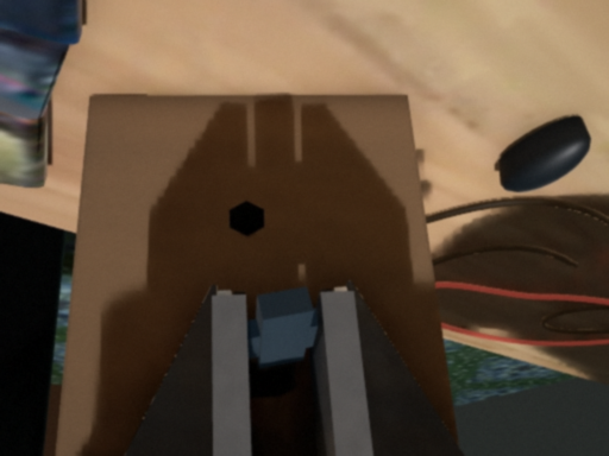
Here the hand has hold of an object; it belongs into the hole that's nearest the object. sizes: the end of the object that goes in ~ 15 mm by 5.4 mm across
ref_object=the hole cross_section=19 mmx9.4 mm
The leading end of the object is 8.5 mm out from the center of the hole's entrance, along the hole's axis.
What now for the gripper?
Tilt the object's rear end 5° closer to the camera, pivoting on its leading end. Turn it 10° clockwise, as seen from its rear end. Shift the object 5.6 mm left and 2.8 mm closer to the camera. Then push it straight in.
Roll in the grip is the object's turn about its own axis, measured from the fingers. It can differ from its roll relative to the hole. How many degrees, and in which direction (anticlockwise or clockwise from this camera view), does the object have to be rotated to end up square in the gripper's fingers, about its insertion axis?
9°, clockwise
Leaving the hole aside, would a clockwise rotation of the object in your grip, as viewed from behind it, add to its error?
No
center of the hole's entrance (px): (250, 375)
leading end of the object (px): (278, 352)
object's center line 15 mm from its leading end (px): (282, 321)
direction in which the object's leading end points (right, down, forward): [-0.07, 0.53, 0.85]
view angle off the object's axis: 22°
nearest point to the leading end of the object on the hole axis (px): (250, 364)
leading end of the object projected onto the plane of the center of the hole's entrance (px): (277, 363)
